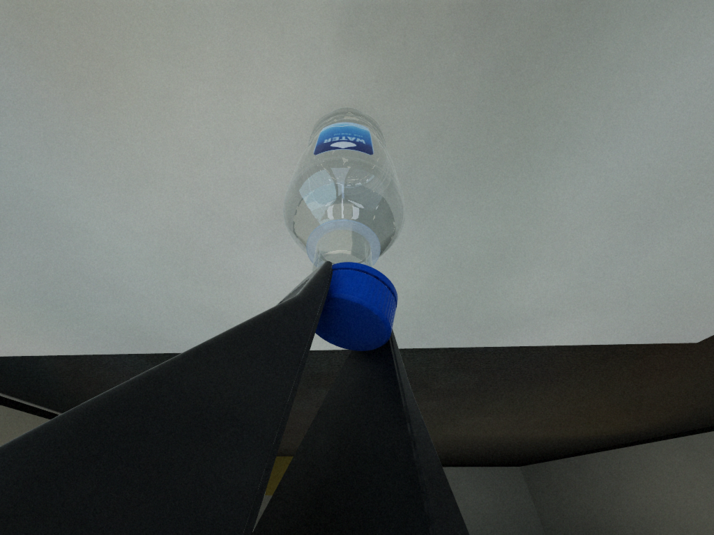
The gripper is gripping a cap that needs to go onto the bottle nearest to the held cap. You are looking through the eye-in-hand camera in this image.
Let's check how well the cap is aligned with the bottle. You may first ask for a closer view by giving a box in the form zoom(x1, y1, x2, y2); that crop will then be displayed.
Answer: zoom(290, 210, 430, 350)
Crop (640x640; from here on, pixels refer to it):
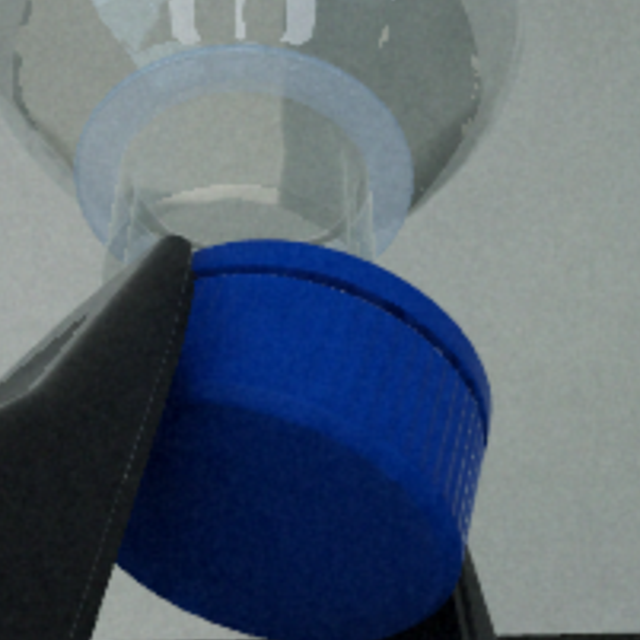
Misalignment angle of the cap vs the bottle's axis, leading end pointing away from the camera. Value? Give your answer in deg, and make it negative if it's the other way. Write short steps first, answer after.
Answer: If it were straight, the cap would be seen about 52° from end-on
It's seen about 49° from end-on
Its back end leans 52 - 49 = 3° towards the camera, so its leading end points away from the camera
Answer: 3
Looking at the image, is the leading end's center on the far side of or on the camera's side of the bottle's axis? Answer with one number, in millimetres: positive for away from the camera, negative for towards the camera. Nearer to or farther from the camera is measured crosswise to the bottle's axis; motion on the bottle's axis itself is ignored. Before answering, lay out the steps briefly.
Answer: Leading end at (305, 382), bottle at (240, 288)
Gap along the axis ≈ 9.6 mm
Pushed straight on, it lands at (304, 295)
Its miss has a component of 6.8 px away from the camera
Scale that way ≈ 7.85 px/mm
Offset = 6.8 / 7.85 = 0.9 mm
Answer: 0.9
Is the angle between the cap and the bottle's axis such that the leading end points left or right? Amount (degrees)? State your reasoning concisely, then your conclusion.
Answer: Leading end at (305, 382)
10 mm back along its center line: (271, 479)
If it were straight, that would be at (306, 488)
The difference has a component of 35.2 px left
At about 13.41 px/mm, that's 35.2 / 13.41 = 2.6 mm
Its back end leans asin(2.6 / 10) = 15° that way, so its leading end points right
Answer: right, 15 degrees
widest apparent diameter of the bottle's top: 276 px
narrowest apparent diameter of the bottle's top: 188 px
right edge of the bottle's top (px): (378, 290)
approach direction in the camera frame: [-0.01, -0.71, 0.70]
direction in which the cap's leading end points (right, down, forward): [0.25, -0.64, 0.73]
